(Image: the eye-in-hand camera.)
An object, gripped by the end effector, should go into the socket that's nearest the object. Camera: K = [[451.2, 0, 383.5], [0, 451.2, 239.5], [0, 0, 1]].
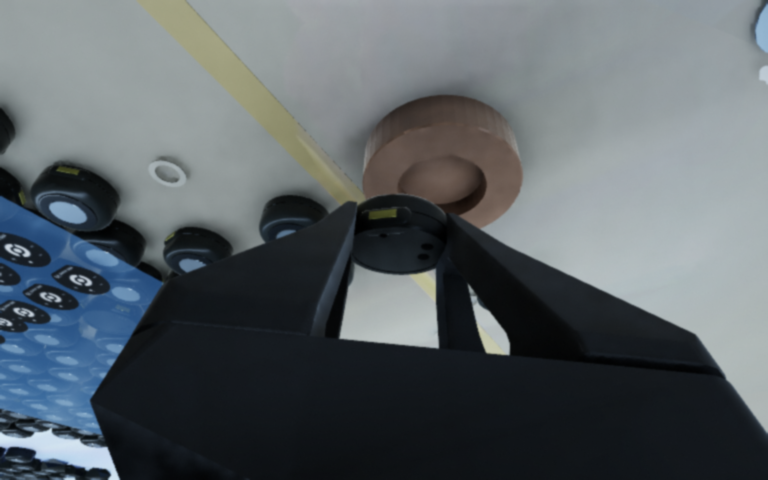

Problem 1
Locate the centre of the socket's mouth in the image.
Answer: (441, 188)
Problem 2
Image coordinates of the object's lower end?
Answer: (398, 214)
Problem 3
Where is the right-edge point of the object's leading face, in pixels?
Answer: (443, 215)
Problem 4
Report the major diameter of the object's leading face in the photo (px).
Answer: 89 px
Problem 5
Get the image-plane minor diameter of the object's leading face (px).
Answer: 47 px
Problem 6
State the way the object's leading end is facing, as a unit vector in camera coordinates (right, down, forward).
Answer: [0.06, -0.87, 0.48]
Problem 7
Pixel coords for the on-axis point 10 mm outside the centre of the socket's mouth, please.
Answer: (442, 209)
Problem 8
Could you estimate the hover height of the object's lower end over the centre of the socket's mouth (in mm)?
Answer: 25.7 mm
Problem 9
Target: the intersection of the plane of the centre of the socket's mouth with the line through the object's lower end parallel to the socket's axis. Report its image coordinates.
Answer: (399, 155)
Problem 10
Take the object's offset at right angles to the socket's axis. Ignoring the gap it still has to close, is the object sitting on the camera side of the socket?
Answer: Yes
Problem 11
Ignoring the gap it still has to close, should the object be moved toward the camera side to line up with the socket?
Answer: No
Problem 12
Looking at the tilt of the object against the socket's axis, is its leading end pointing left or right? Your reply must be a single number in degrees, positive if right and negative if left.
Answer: +2
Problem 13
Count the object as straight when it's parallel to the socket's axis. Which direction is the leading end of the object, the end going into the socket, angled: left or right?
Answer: right
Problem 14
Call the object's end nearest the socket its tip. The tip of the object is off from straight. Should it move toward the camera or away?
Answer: away
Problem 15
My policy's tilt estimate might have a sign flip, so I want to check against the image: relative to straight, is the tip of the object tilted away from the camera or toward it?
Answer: The tip is tilted toward the camera.
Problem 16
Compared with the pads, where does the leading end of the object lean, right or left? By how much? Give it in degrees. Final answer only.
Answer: 0 degrees
